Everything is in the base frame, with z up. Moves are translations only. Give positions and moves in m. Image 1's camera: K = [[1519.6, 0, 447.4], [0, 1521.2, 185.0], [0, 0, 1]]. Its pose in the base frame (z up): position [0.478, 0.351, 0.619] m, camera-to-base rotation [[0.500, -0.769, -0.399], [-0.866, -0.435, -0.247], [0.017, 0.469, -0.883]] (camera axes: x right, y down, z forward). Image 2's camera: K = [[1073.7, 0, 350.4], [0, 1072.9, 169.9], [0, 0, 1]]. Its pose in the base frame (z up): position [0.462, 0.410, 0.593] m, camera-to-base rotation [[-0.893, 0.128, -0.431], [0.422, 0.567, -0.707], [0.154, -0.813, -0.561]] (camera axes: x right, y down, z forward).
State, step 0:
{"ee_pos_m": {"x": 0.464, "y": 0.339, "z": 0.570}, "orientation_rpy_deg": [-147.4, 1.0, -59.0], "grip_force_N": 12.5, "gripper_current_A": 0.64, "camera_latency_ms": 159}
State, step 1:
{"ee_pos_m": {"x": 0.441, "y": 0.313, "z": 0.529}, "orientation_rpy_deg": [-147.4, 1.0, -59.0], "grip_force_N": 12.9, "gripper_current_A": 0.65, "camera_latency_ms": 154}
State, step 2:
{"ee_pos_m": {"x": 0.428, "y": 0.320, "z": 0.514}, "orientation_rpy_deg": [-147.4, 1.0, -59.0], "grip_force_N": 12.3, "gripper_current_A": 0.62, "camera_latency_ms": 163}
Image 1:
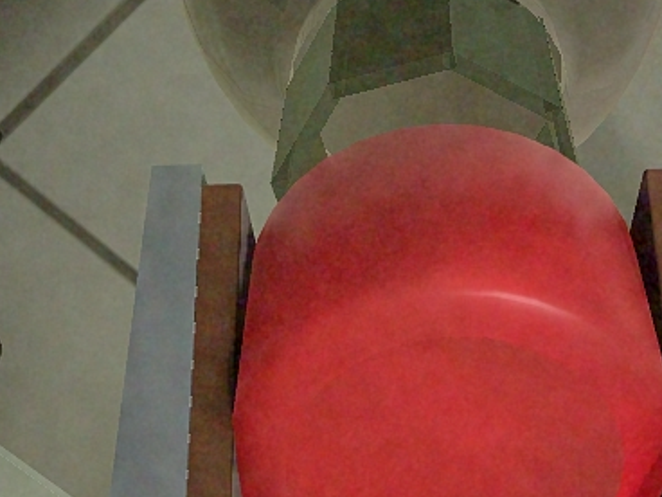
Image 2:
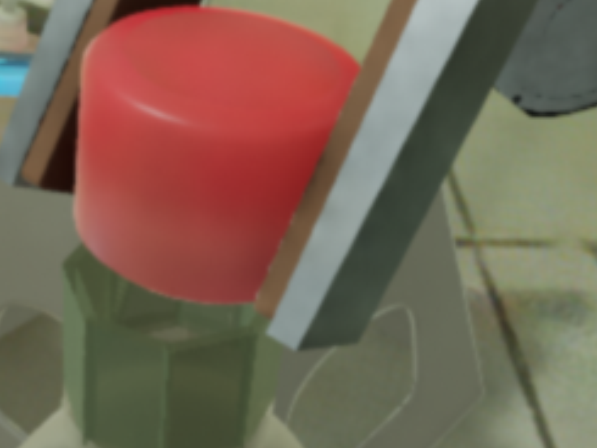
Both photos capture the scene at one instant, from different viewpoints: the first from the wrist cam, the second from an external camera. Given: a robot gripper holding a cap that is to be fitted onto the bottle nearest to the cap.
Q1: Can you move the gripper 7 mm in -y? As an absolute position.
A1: {"x": 0.428, "y": 0.313, "z": 0.514}
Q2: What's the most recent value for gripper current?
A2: 0.62 A
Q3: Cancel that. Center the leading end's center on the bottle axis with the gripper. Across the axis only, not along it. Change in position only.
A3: {"x": 0.005, "y": 0.004, "z": 0.000}
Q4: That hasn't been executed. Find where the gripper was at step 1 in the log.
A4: {"x": 0.441, "y": 0.313, "z": 0.529}
